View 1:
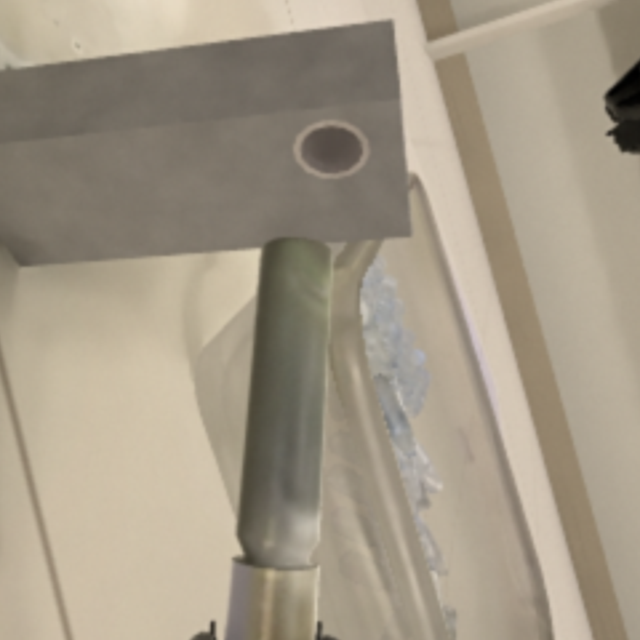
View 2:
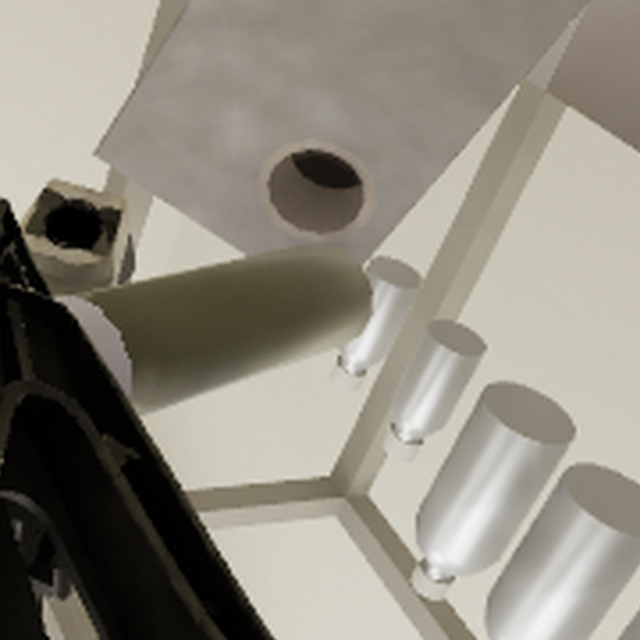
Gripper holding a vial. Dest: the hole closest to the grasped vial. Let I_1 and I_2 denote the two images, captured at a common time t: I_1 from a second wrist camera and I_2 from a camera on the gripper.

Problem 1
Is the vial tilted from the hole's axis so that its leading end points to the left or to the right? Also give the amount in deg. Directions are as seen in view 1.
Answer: 1° right
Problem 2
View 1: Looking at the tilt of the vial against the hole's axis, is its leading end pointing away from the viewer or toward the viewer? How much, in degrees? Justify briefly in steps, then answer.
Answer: If it were straight, the vial would be seen about 49° from end-on
It's seen about 74° from end-on
Its back end leans 74 - 49 = 25° away from the viewer, so its leading end points toward the viewer
Answer: 25° toward
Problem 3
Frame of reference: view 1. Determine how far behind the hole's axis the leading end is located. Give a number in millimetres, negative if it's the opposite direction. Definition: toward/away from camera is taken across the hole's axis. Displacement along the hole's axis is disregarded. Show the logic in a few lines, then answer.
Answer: View 1: leading end at (297, 246), hole at (331, 150)
View 2: leading end at (325, 294), hole at (315, 191)
Let g be the gap along the axis, d the offset away from view 1's camera, and s the offset to the right in view 1
s ≈ -6.5 mm
In view 1 it looks 19.4 mm out along the axis: 0.65 g + 0.76 d + 0.02 s = 19.4
In view 2 it looks 6.7 mm across the axis (right is positive): -0.92 d - 0.38 s = 6.7
Solving: g = 35.4 mm, d = -4.6 mm
Answer: -4.6
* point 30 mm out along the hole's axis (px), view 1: (329, 242)
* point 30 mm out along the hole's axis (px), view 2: (276, 278)
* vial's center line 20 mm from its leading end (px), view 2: (249, 315)
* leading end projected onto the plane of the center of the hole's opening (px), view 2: (365, 187)
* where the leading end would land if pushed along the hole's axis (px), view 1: (305, 135)
